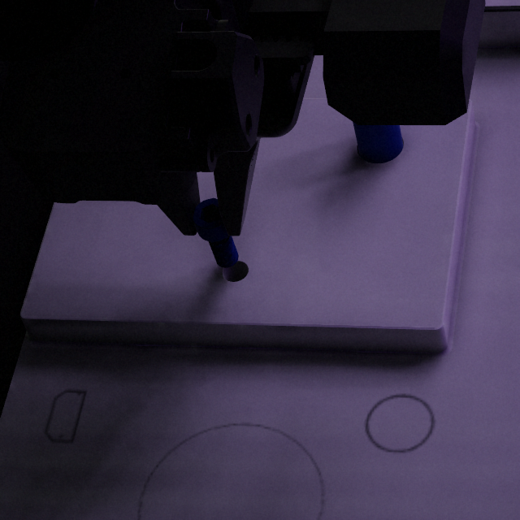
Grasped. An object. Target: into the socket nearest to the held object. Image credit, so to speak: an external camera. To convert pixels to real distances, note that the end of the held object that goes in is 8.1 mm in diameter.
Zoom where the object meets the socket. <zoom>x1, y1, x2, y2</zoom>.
<zoom>180, 170, 290, 280</zoom>
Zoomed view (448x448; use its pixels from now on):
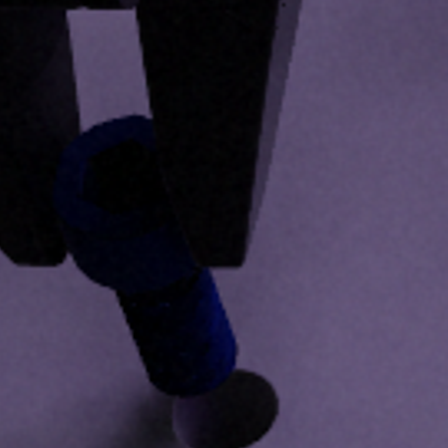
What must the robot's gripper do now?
Tilt the object's top 6° away from the camera, pivoting on its lower end. Shift the object 1.3 mm right and 3.0 mm towards the camera. Then slide it straight in.
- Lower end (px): [192, 360]
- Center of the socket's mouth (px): [224, 411]
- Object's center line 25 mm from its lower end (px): [131, 199]
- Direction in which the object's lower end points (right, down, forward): [0.19, 0.53, 0.82]
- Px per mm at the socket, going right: 11.7
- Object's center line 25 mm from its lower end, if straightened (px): [133, 175]
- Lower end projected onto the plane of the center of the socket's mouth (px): [202, 390]
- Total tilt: 6°
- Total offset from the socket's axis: 3.2 mm
